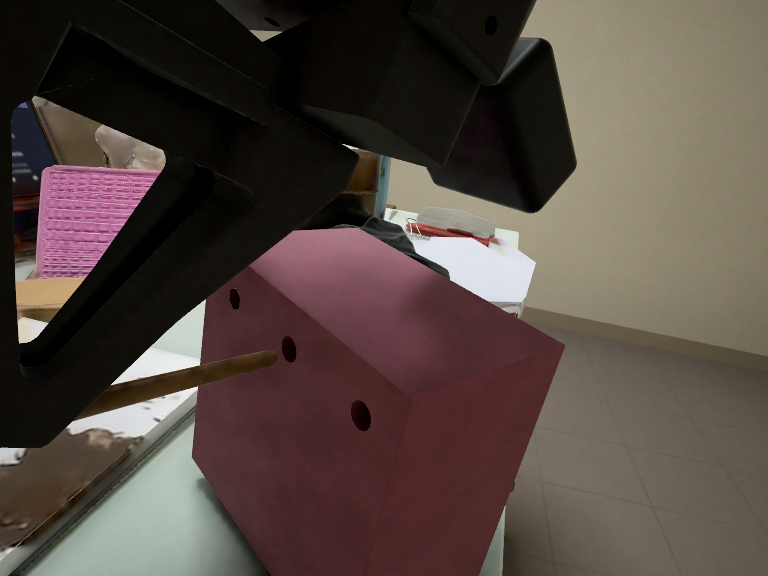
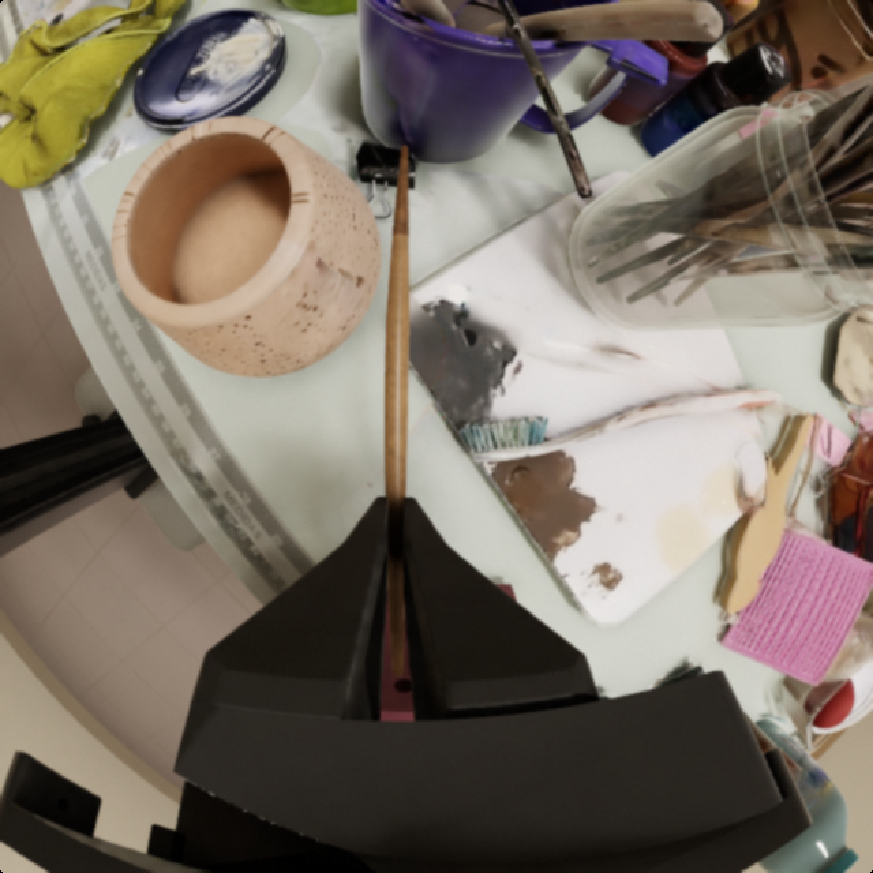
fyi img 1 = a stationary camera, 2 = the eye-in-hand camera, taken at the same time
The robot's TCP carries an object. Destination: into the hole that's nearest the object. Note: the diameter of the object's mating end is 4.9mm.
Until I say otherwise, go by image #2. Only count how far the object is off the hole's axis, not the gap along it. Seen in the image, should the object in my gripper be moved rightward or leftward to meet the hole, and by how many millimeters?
Rightward, 1.8 mm

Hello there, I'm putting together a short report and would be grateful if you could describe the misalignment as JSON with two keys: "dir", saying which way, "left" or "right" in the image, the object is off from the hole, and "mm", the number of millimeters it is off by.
{"dir": "left", "mm": 1.8}

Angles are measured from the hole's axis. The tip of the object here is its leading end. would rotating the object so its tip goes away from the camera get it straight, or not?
yes

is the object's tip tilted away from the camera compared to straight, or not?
no
